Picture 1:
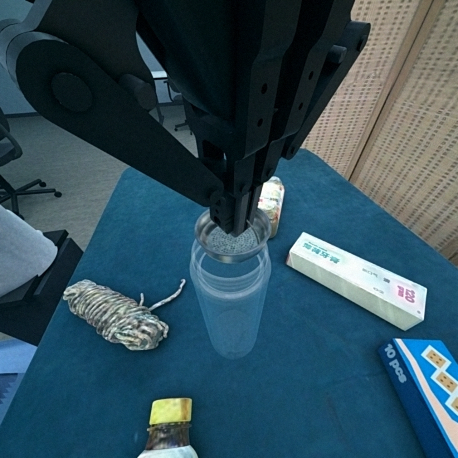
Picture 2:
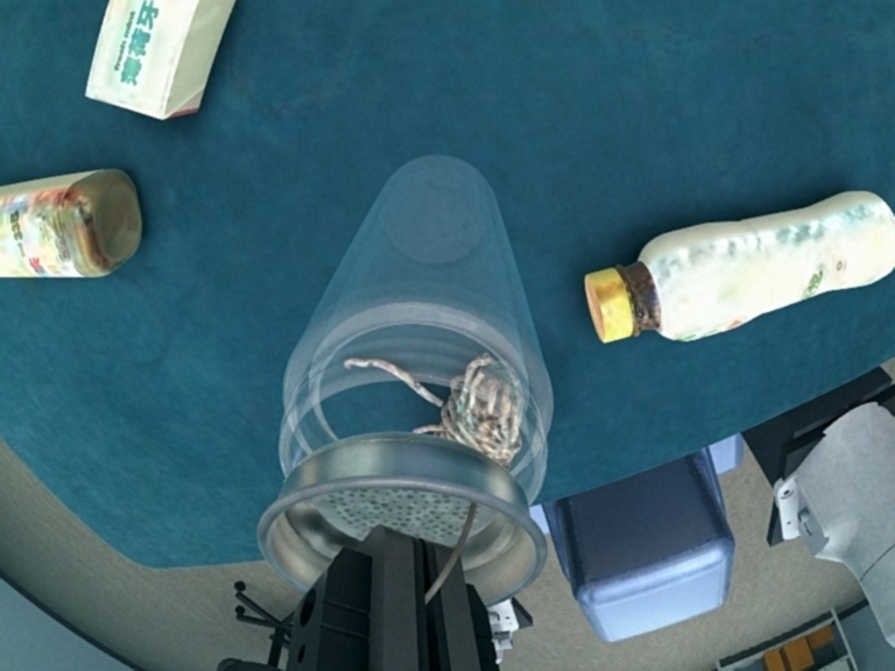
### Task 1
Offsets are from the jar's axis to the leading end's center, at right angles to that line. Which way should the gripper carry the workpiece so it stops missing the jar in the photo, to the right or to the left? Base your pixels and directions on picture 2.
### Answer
It should carry it to the right.
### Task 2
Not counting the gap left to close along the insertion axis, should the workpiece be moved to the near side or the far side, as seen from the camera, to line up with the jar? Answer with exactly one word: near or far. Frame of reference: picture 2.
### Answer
far
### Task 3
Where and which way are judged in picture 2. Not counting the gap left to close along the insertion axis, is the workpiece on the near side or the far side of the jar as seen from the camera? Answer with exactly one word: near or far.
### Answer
near
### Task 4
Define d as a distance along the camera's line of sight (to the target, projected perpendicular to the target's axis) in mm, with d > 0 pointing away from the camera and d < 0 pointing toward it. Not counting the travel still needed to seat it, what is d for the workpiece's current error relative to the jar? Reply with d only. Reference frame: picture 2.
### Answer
-3
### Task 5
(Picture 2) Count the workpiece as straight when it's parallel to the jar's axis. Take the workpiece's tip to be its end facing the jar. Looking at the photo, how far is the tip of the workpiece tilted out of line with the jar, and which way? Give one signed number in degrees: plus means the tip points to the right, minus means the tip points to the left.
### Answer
-2°
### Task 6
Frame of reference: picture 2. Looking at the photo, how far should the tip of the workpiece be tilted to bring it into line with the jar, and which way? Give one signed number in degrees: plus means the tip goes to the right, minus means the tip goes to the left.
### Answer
2°
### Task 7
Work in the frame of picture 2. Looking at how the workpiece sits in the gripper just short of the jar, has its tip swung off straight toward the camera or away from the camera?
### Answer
Its tip has swung 2° toward the camera.
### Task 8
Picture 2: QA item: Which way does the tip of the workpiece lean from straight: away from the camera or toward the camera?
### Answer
The tip leans 2° toward the camera.
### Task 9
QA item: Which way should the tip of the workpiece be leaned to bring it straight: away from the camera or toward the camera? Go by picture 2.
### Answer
The tip should be leaned 2° away from the camera.
